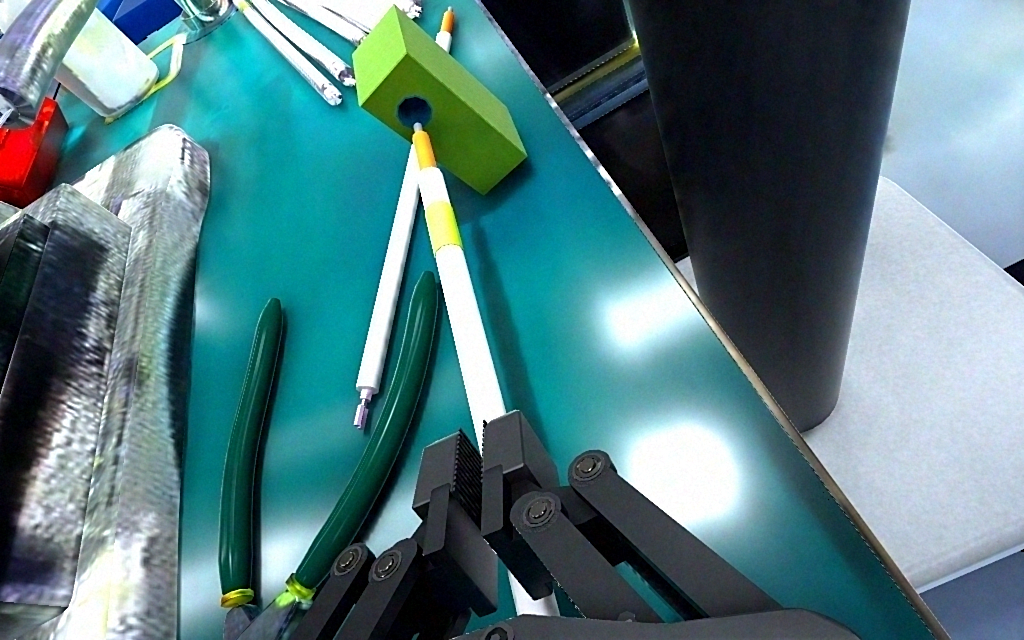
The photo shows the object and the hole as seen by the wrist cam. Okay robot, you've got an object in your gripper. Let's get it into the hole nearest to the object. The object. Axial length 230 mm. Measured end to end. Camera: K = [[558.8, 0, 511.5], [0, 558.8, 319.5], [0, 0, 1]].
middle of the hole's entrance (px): (414, 112)
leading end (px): (417, 125)
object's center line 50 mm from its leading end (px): (444, 235)
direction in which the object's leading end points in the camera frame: [-0.24, -0.81, 0.54]
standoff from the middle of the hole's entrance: 0.15 cm
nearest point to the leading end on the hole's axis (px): (415, 115)
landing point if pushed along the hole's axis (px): (416, 122)

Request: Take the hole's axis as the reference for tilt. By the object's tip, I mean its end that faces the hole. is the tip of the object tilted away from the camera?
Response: no

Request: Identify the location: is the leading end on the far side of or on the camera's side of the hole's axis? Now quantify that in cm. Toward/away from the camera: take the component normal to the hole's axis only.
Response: far side, 0.38 cm

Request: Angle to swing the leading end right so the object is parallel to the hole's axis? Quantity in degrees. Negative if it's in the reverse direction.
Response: 0
